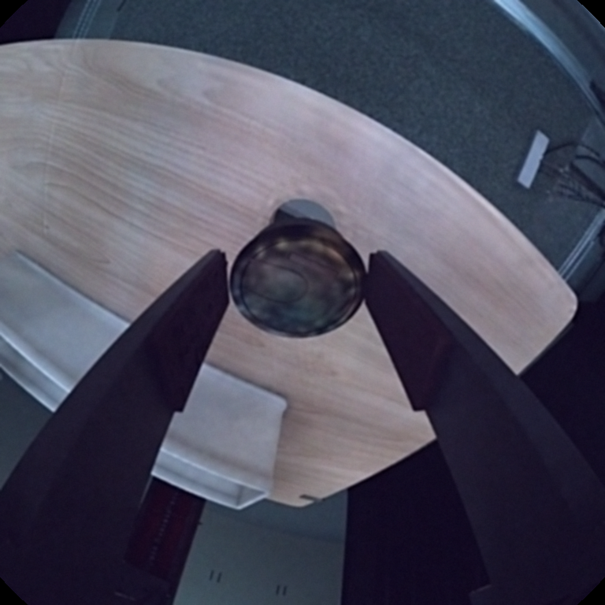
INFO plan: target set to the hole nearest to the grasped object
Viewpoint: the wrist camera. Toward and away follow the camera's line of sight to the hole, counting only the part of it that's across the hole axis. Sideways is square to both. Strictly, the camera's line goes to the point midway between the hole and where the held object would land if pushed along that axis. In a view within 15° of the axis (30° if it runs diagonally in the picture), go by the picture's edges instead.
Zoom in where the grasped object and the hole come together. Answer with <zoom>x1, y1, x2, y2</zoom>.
<zoom>200, 110, 420, 330</zoom>
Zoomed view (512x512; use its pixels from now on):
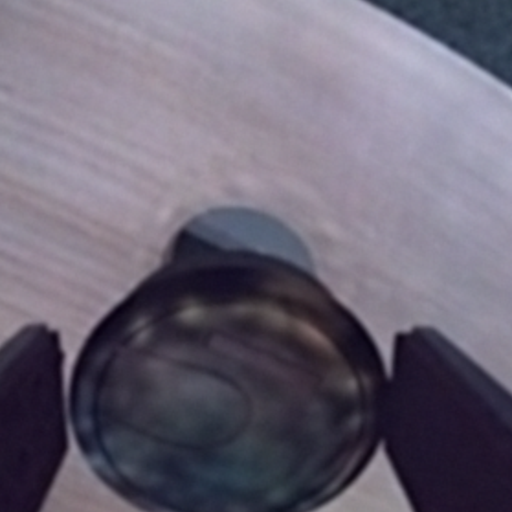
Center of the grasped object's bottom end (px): [230, 366]
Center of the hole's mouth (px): [236, 285]
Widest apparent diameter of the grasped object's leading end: 252 px
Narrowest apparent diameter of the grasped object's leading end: 213 px
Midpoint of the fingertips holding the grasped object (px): [229, 389]
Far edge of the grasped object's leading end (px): [191, 458]
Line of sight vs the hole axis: 20 deg
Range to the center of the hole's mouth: 18.4 cm
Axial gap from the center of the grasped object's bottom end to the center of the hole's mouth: 75 mm
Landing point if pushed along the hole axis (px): [271, 247]

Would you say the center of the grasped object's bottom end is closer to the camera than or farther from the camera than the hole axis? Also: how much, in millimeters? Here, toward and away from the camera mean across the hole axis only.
14 mm closer

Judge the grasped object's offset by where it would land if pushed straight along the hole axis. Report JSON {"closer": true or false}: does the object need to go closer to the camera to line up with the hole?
{"closer": false}

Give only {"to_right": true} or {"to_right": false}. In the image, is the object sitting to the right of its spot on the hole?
{"to_right": true}

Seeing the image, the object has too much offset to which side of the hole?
The right

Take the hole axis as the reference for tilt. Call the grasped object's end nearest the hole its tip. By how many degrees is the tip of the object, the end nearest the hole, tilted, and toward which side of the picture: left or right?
11° to the left

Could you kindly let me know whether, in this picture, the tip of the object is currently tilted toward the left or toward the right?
The tip is tilted toward the left.

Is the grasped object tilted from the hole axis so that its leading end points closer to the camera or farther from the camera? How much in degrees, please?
3 deg closer

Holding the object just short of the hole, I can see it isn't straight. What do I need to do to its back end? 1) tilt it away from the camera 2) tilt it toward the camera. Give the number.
2
